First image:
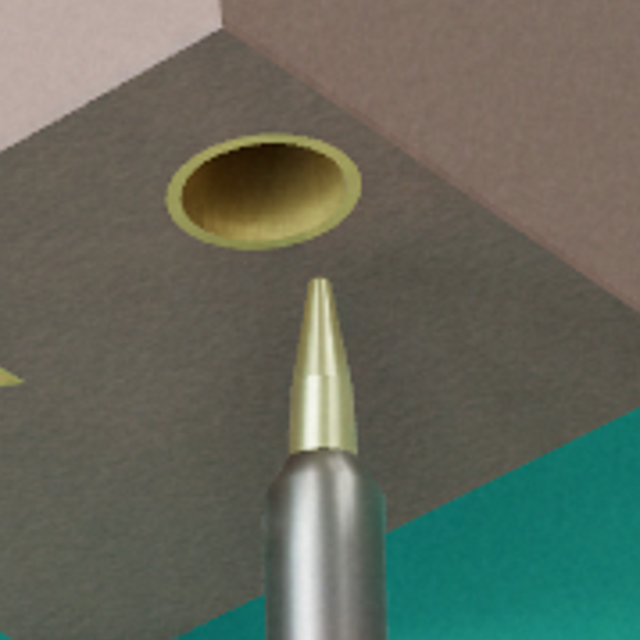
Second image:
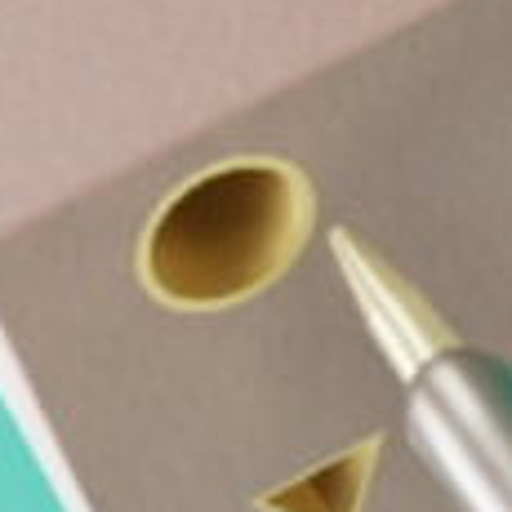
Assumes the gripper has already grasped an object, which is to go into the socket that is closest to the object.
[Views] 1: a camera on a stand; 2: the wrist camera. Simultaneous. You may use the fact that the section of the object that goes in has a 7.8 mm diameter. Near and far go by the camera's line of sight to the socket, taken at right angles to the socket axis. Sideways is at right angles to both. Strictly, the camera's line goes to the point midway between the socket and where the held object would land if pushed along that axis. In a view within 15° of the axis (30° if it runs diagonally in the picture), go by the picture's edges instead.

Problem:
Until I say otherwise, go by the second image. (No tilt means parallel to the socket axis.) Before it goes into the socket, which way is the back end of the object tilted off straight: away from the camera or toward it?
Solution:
The back end is tilted 8° away from the camera.
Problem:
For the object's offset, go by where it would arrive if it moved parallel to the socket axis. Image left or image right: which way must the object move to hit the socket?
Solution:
Image left
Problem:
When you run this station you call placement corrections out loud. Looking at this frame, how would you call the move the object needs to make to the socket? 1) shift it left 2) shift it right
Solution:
1
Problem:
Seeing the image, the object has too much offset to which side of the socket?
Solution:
The right
